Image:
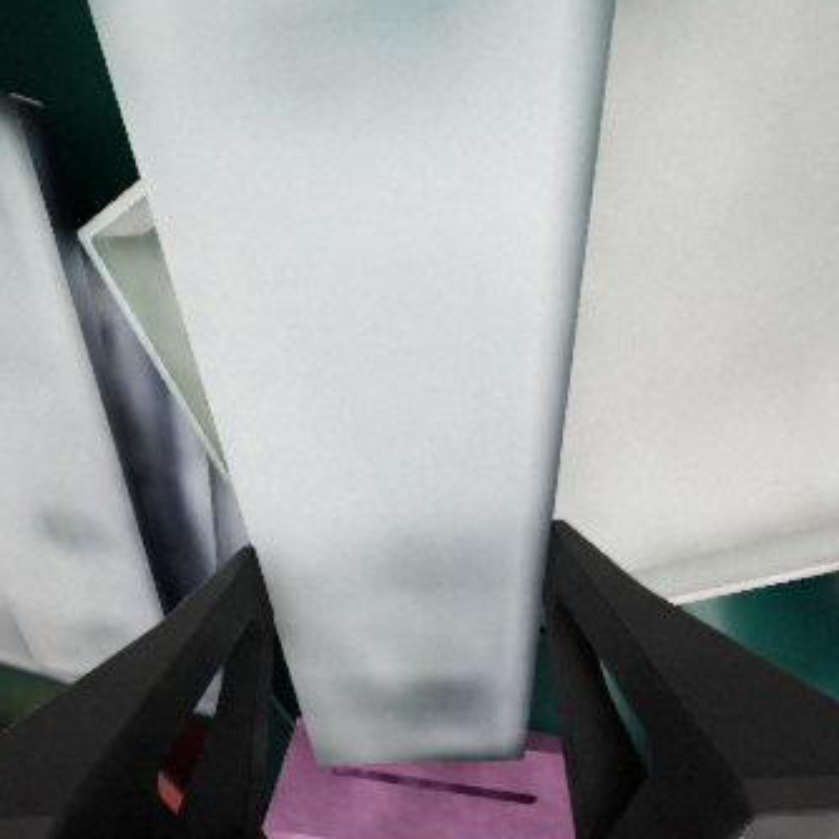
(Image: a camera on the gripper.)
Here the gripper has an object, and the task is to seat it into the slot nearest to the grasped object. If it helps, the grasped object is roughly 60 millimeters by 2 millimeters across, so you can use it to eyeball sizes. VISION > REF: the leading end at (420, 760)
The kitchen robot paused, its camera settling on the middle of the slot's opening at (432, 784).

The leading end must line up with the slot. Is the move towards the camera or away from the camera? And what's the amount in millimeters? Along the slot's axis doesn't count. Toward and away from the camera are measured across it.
towards, 5 mm
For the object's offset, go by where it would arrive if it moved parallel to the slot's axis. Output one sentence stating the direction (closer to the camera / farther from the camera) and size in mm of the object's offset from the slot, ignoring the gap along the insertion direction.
The object is 5 mm farther from the camera.
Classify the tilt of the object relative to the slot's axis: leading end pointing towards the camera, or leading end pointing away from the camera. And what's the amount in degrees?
towards, 13°
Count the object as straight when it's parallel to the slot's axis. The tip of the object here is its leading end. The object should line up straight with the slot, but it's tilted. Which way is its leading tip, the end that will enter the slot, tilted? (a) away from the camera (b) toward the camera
b
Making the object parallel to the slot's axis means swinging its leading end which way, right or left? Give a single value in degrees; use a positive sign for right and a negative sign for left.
-1
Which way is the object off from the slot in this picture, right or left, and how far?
Left, 3 mm
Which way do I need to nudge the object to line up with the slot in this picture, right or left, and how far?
Right, 3 mm
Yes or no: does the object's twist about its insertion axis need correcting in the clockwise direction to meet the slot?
Yes
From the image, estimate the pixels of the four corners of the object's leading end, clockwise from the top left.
(319, 759), (523, 754), (523, 760), (318, 765)
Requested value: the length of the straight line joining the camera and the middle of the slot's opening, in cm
17.2 cm
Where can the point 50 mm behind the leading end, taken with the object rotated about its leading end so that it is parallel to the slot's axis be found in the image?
(413, 660)
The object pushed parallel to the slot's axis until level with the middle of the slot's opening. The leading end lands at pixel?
(420, 769)
